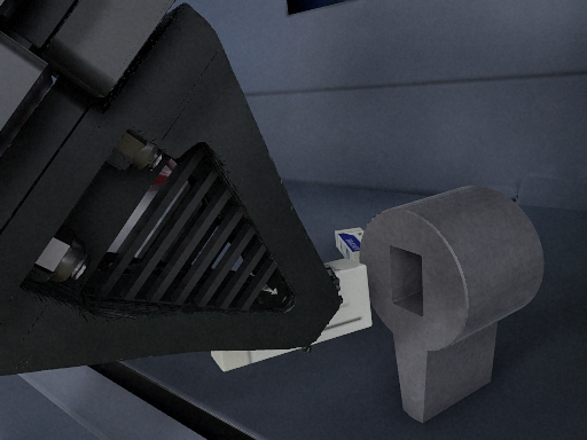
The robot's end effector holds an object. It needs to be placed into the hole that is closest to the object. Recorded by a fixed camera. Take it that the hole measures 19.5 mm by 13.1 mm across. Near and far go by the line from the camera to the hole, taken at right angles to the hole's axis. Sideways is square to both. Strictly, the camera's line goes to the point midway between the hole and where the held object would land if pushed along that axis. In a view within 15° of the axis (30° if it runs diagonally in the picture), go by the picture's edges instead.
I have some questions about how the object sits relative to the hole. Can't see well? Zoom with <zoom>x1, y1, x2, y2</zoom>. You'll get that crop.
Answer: <zoom>310, 190, 460, 340</zoom>
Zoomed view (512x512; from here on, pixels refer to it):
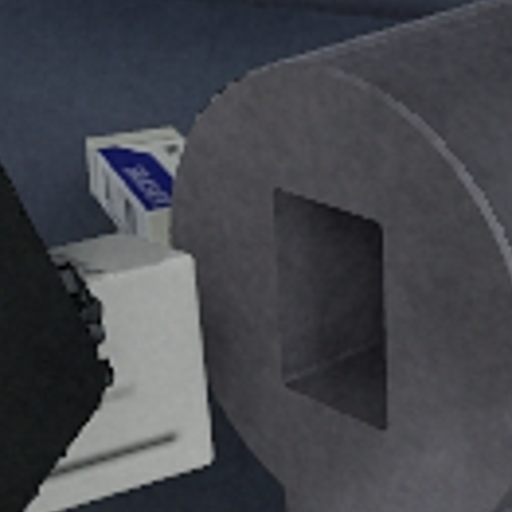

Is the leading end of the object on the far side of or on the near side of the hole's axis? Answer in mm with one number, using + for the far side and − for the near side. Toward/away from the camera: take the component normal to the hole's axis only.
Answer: -4.0

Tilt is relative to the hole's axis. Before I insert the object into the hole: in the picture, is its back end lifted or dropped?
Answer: Lifted

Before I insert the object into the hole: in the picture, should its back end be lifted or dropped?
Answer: Dropped

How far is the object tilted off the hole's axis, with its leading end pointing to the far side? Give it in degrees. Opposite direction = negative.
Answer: -6

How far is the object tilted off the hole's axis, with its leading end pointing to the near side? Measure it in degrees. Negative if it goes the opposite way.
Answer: 6

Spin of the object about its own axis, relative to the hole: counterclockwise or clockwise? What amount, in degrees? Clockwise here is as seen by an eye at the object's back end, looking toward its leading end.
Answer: counterclockwise, 6°

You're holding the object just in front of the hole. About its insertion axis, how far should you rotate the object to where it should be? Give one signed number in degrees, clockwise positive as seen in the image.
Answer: +6°

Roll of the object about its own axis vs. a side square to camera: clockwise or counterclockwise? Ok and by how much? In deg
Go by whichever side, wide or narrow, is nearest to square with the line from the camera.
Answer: clockwise, 21°
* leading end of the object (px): [169, 343]
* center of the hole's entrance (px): [329, 308]
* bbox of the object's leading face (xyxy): [124, 229, 216, 464]
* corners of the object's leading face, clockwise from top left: [124, 229], [195, 253], [216, 464], [146, 426]
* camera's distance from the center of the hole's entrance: 15.3 cm
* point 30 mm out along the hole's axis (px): [54, 420]
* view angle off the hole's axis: 50°
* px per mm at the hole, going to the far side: 7.4

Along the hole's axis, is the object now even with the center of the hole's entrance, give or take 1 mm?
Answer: no
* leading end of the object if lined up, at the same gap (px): [154, 379]
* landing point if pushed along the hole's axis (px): [347, 273]
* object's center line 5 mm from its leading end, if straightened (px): [120, 363]
